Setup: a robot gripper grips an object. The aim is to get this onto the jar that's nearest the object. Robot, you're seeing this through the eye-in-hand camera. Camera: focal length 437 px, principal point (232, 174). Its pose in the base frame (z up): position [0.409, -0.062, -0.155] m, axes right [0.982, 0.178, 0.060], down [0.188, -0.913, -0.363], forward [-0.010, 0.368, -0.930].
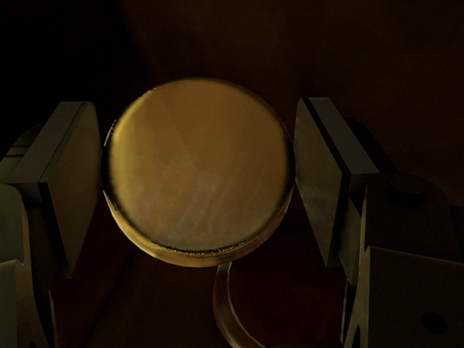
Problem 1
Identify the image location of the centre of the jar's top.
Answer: (302, 278)
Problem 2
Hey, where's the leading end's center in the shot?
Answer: (200, 173)
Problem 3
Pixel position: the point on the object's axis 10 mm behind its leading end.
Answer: (199, 159)
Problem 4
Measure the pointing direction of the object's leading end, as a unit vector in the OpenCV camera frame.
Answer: [-0.05, 0.34, 0.94]
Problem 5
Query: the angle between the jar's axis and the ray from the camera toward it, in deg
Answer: 14.7°
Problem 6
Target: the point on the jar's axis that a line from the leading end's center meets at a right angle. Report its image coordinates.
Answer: (317, 268)
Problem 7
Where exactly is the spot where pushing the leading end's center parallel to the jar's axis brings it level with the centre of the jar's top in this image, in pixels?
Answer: (200, 194)
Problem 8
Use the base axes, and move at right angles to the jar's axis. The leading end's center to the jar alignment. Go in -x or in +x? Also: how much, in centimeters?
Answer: +x, 3.50 cm
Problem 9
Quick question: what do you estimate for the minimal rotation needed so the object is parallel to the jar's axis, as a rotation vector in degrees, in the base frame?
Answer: [-1, 0, 0]
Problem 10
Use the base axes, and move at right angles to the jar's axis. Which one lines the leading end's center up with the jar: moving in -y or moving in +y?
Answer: -y
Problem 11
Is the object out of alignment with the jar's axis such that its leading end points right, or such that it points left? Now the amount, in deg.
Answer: Right, 0.4°
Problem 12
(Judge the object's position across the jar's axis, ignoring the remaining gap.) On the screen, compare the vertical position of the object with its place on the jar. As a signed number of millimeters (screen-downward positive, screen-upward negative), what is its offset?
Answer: -25.5 mm
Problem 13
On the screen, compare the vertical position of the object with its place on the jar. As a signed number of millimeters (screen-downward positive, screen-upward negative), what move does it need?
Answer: +25.5 mm
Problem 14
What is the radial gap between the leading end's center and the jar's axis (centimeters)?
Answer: 4.01 cm
